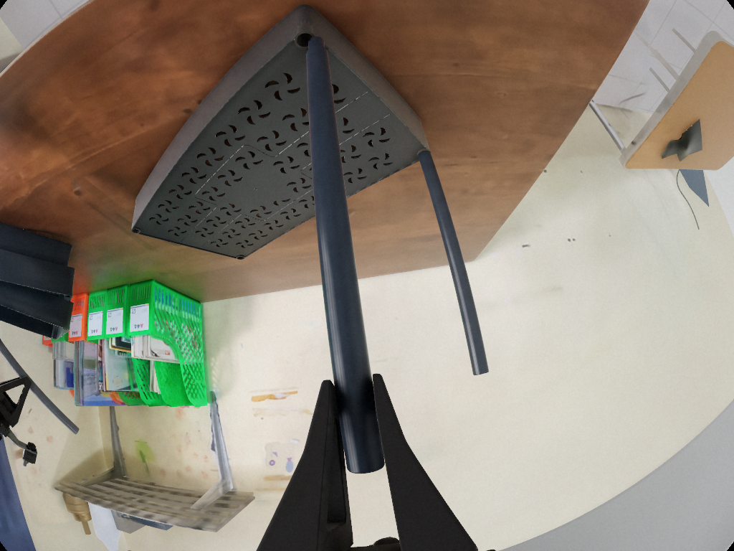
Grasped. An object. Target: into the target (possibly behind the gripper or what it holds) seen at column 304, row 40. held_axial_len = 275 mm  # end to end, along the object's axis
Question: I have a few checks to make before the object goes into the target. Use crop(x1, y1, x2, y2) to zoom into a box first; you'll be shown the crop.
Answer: crop(260, 0, 360, 100)
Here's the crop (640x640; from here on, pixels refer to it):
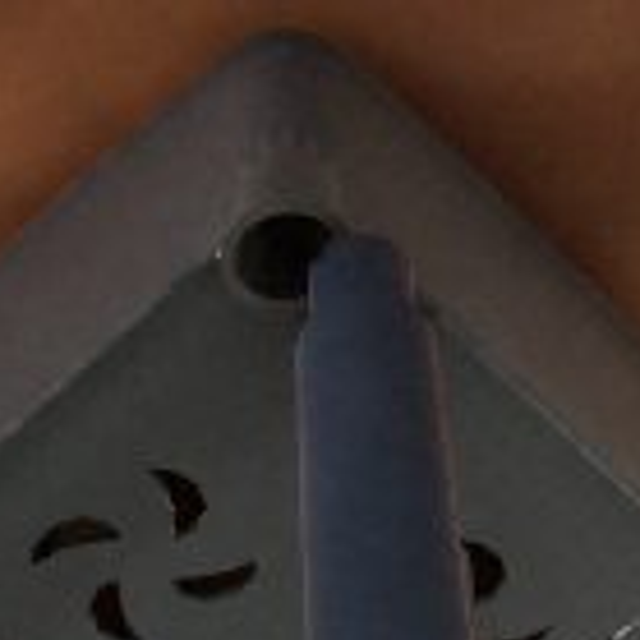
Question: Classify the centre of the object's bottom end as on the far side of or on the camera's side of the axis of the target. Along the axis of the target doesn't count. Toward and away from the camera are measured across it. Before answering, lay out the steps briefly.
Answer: Leading end at (360, 275), target at (287, 256)
Gap along the axis ≈ 1.0 mm
Pushed straight in, it lands at (359, 272)
Its miss has a component of 22.6 px away from the camera
Scale that way ≈ 6.65 px/mm
Offset = 22.6 / 6.65 = 3.4 mm
Final answer: Far side
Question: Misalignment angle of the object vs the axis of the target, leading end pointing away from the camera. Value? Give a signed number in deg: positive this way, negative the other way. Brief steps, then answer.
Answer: If it were straight, the object would be seen about 28° from end-on
It's seen about 30° from end-on
Its back end leans 30 - 28 = 2° away from the camera, so its leading end points towards the camera
Final answer: -2
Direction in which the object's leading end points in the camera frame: [-0.14, -0.95, 0.29]
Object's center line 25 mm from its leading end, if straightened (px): (370, 372)
